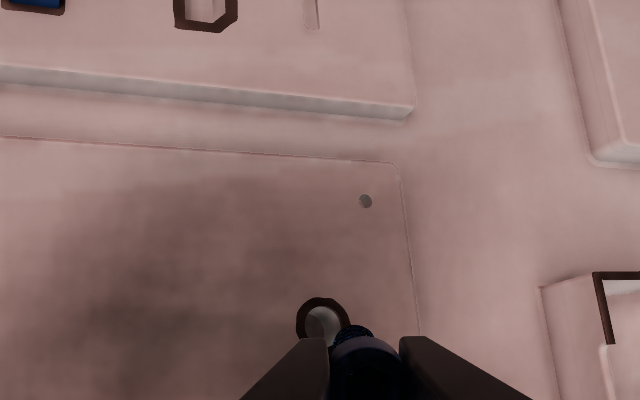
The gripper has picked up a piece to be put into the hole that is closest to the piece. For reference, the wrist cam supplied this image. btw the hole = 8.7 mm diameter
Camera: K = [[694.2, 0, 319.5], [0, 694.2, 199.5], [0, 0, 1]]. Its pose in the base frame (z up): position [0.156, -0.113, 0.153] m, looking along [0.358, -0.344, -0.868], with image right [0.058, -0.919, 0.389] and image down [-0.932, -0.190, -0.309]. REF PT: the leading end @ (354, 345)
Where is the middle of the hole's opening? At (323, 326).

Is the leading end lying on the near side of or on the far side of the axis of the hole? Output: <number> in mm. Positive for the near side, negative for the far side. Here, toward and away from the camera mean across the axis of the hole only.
4.6

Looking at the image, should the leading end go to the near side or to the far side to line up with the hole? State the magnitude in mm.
4.6 mm to the far side

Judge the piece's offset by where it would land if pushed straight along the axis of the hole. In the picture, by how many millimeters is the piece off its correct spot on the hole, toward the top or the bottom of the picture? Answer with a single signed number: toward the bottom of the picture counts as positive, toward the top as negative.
+5.5 mm

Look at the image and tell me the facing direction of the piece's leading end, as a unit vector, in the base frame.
[0.38, -0.32, -0.87]

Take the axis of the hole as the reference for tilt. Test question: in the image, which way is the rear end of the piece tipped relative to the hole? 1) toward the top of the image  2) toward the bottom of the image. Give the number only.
2

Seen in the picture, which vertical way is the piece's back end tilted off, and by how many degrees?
Down, 12°

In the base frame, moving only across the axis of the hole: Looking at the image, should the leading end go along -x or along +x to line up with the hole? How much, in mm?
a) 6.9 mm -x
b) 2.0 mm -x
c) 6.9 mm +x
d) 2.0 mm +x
c

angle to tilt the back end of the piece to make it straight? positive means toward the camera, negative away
-27°

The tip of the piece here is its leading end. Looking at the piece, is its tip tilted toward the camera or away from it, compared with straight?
away

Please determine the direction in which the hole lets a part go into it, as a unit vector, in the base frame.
[0.00, 0.00, -1.00]

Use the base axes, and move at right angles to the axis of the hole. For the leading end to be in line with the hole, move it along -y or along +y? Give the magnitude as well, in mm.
2.0 mm -y

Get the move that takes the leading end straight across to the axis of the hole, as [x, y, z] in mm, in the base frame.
[6.9, -2.0, 0.0]

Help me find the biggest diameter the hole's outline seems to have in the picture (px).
42

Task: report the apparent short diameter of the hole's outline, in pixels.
37

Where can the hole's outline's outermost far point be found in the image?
(341, 320)

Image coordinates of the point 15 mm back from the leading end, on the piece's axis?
(361, 367)

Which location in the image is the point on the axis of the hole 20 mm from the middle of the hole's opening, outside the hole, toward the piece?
(365, 310)

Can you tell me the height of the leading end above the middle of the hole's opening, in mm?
20.1

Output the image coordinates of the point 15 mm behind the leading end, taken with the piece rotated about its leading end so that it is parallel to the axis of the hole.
(393, 334)

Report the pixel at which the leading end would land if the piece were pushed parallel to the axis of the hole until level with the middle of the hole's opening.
(313, 358)
